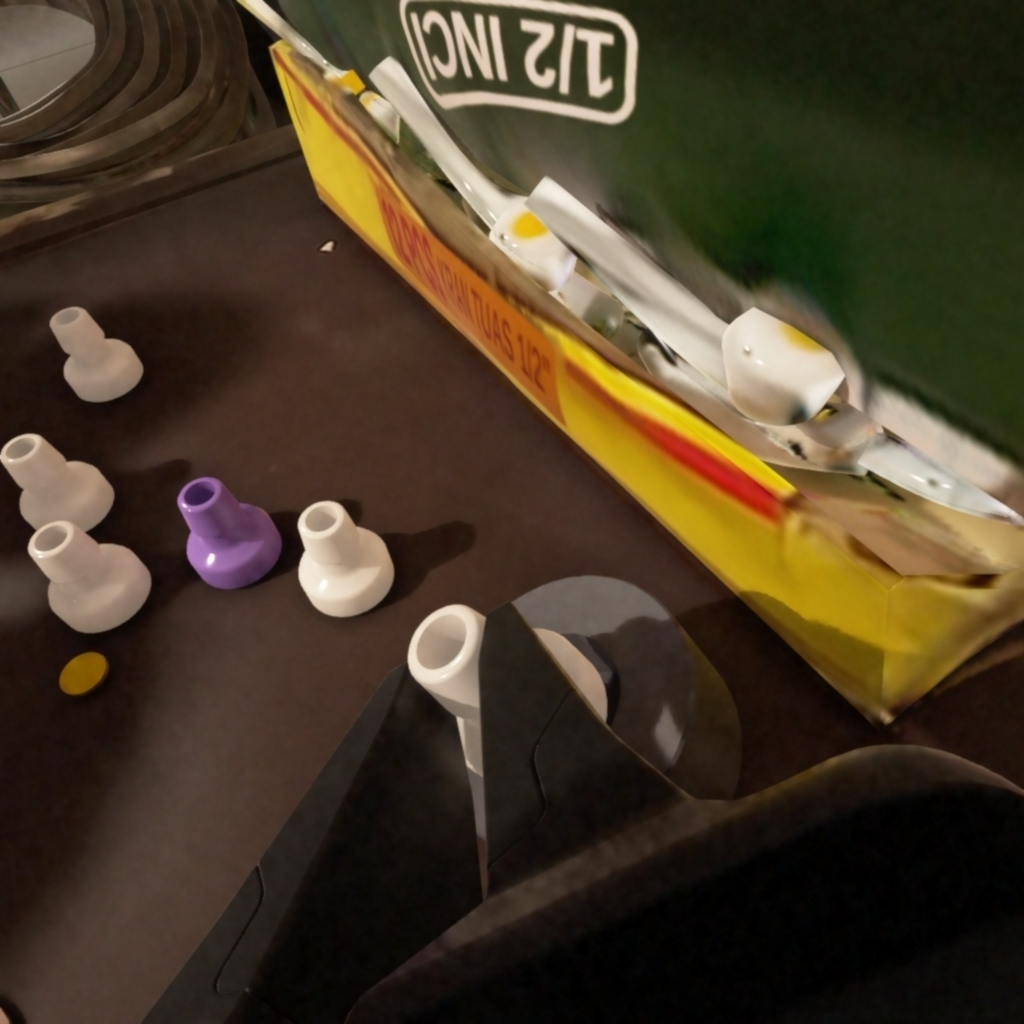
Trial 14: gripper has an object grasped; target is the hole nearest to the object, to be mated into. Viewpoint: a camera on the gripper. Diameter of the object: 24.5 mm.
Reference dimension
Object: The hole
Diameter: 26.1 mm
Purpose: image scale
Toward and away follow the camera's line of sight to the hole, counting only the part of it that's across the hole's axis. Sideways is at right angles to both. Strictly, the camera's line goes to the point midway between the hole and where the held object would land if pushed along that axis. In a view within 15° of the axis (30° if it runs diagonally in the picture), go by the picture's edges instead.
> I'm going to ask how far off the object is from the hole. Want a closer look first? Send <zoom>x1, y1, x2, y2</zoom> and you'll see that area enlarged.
<zoom>380, 620, 770, 1010</zoom>
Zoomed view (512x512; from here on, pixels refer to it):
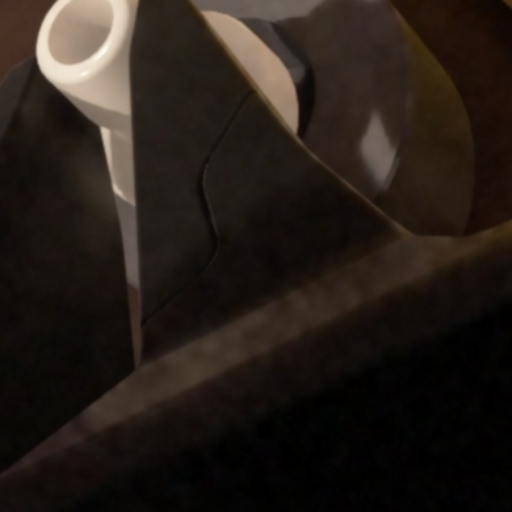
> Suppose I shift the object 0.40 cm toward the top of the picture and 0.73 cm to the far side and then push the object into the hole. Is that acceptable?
Yes. It's already straight, so go ahead.
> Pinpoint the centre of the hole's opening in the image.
[227, 104]
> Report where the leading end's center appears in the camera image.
[209, 129]
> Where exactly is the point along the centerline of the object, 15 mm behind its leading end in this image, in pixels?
[146, 80]
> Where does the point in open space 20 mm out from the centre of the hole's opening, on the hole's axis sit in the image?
[149, 39]
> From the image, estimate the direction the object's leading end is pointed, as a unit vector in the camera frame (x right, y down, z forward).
[0.51, 0.56, 0.65]
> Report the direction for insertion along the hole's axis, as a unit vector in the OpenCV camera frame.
[0.52, 0.57, 0.64]
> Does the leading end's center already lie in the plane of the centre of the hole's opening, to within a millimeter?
No
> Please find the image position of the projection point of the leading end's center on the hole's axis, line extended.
[193, 76]
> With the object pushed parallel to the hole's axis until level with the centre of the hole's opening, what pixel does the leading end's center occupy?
[244, 156]
